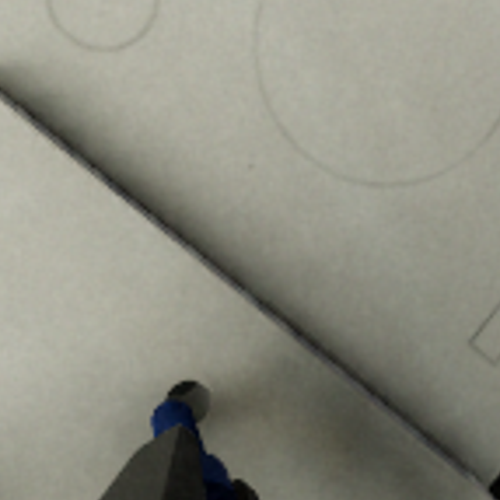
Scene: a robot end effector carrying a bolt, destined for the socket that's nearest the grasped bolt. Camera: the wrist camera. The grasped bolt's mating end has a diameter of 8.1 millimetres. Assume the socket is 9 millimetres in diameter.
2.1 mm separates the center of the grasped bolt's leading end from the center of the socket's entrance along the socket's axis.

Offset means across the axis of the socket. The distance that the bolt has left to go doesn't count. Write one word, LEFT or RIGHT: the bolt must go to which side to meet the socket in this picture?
RIGHT
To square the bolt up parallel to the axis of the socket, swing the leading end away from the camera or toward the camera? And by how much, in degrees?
Unclear from this view: somewhere between 0 degrees and 44 degrees away. I'd look again from closer, or from another side.
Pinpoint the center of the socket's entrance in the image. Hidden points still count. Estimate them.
(188, 403)
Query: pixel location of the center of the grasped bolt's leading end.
(171, 417)
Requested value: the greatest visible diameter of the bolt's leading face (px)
43 px
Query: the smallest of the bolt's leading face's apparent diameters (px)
37 px
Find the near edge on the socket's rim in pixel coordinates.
(181, 382)
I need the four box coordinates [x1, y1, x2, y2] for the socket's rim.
[165, 381, 210, 425]
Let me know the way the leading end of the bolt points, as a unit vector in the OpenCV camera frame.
[-0.22, -0.20, 0.95]
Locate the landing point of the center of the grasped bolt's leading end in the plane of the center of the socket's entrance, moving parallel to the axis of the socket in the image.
(170, 412)
